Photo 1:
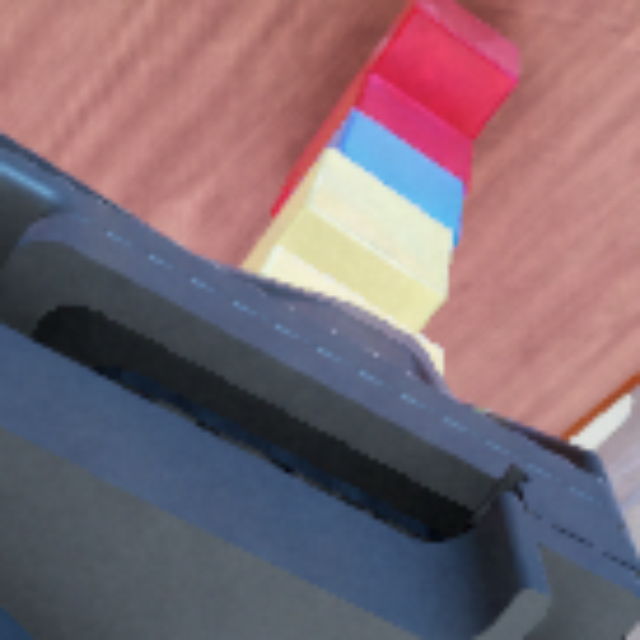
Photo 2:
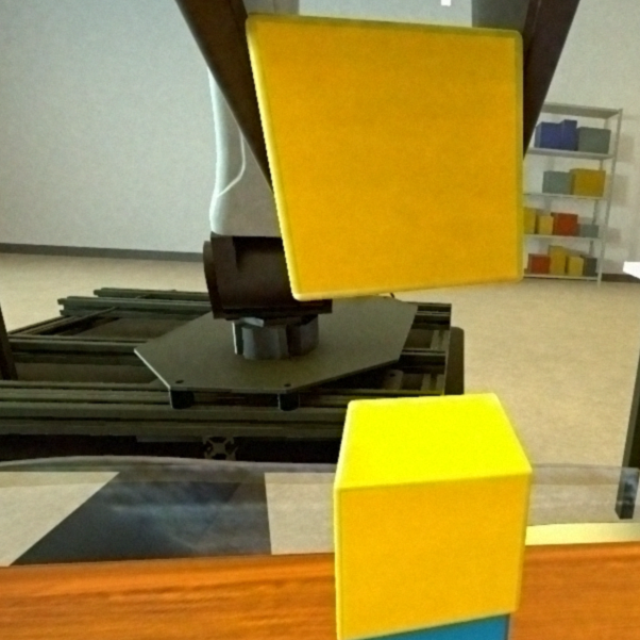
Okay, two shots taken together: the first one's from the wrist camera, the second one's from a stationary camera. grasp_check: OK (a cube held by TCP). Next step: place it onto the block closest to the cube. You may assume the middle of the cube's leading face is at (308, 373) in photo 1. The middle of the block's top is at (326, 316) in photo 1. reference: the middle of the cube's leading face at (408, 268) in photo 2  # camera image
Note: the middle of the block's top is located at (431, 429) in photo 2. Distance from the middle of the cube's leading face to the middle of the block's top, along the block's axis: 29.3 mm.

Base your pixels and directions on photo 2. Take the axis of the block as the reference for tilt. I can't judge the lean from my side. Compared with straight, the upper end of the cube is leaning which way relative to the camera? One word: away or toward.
toward
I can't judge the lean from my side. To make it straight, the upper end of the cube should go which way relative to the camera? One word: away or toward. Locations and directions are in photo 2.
away
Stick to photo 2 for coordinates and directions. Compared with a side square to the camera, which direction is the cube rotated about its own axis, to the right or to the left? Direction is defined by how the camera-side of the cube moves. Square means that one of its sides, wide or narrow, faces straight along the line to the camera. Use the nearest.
right
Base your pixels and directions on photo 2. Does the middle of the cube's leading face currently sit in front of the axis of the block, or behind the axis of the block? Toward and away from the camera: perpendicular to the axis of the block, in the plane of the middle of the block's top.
in front
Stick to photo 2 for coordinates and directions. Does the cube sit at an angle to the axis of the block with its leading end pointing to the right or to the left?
right
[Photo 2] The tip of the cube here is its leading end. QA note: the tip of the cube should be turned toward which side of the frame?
Left
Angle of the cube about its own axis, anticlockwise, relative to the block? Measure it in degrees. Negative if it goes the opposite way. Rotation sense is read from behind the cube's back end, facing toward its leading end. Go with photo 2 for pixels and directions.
2
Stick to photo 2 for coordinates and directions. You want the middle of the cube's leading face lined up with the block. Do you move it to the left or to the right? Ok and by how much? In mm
right, 4.2 mm
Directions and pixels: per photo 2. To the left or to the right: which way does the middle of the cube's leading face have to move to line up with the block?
right
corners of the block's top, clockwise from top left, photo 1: (305, 198), (450, 297), (346, 423), (207, 333)
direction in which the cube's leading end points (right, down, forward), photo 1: [0.10, -0.38, 0.92]
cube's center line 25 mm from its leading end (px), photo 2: (391, 89)
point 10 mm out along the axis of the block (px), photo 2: (432, 378)
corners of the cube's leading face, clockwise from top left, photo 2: (319, 258), (478, 247), (526, 282), (292, 303)
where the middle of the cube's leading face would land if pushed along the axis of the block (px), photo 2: (407, 435)
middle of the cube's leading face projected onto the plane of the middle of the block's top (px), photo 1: (333, 292)
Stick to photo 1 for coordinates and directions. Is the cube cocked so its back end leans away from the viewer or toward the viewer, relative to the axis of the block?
toward
